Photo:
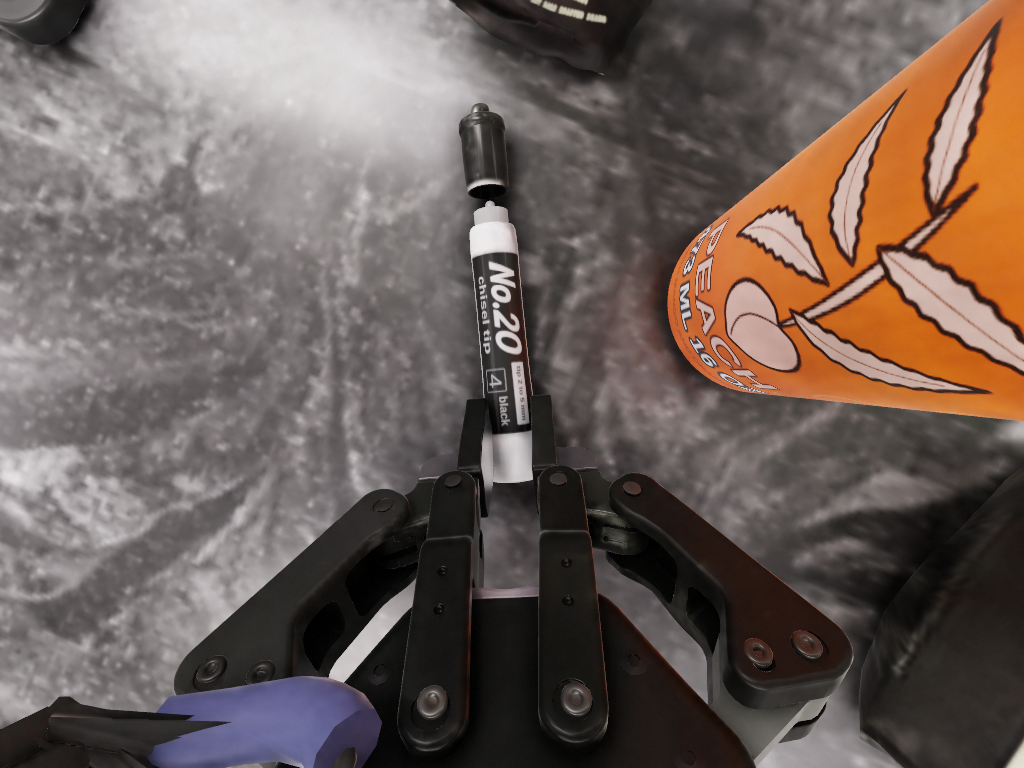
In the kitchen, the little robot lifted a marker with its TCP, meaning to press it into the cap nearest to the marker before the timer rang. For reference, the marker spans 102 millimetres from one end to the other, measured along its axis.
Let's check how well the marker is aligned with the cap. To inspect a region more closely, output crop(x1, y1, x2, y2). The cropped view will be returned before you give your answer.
crop(400, 160, 590, 350)
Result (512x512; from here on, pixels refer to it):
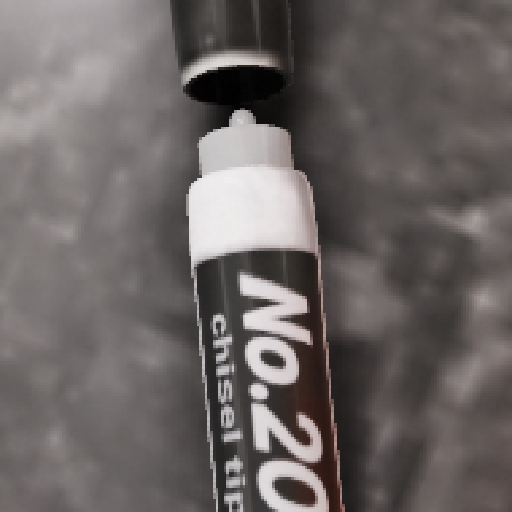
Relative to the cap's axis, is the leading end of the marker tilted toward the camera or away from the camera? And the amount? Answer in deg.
Away, 1°
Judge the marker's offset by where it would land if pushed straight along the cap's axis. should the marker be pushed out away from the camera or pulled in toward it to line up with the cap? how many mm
pushed out away from the camera, 1.8 mm
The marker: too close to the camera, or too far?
Too close
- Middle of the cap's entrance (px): (237, 86)
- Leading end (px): (241, 110)
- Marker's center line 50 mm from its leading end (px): (276, 475)
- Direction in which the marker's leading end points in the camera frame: [-0.10, -1.00, 0.00]
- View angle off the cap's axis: 69°
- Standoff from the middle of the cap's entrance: 4.0 mm
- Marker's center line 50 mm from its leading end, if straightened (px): (276, 475)
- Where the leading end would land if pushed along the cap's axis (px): (238, 81)
